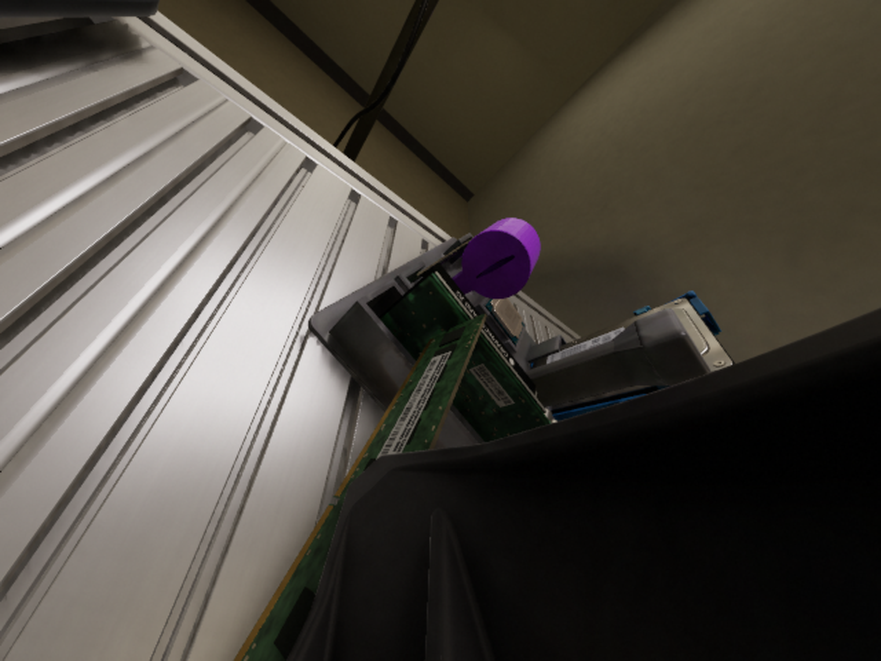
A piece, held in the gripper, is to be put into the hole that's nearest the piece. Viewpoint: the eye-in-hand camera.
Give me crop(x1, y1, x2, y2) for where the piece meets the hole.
crop(270, 210, 550, 490)
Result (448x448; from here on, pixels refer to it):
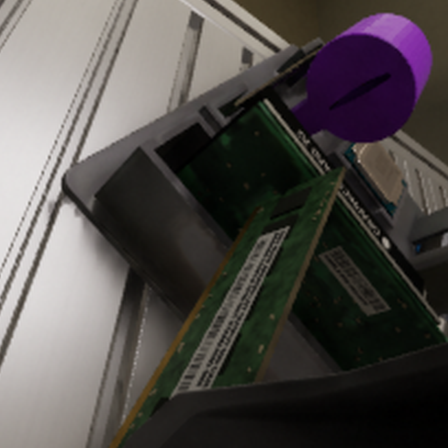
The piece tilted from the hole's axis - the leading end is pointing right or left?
Left
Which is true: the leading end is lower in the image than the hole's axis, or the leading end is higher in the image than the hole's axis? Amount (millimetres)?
2.8 mm higher
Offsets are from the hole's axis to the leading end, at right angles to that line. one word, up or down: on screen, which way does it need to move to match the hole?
down
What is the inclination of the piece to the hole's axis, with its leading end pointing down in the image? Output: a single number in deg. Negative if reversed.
-6
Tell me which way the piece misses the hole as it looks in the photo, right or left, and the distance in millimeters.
Right, 7.5 millimeters
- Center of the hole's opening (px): (357, 92)
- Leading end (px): (298, 187)
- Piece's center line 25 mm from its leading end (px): (264, 252)
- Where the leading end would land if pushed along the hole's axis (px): (375, 88)
